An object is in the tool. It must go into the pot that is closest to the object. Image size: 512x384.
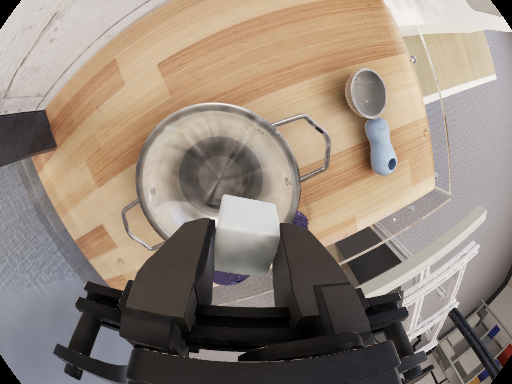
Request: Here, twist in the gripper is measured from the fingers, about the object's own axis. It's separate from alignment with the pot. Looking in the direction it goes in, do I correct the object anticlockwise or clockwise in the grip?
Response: anticlockwise
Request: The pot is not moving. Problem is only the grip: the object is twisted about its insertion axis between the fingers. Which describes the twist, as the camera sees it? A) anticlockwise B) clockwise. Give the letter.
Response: B
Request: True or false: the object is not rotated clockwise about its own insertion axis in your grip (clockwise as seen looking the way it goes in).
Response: False
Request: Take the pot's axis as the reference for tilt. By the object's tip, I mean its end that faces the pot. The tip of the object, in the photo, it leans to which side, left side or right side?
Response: left
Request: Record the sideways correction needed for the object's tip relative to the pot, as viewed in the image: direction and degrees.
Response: Right, 3°
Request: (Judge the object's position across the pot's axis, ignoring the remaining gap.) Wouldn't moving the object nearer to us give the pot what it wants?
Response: Yes
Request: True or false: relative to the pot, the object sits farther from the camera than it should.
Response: True
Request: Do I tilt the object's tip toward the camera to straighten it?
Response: No.
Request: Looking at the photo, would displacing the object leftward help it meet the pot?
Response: Yes
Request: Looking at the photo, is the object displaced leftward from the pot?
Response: No
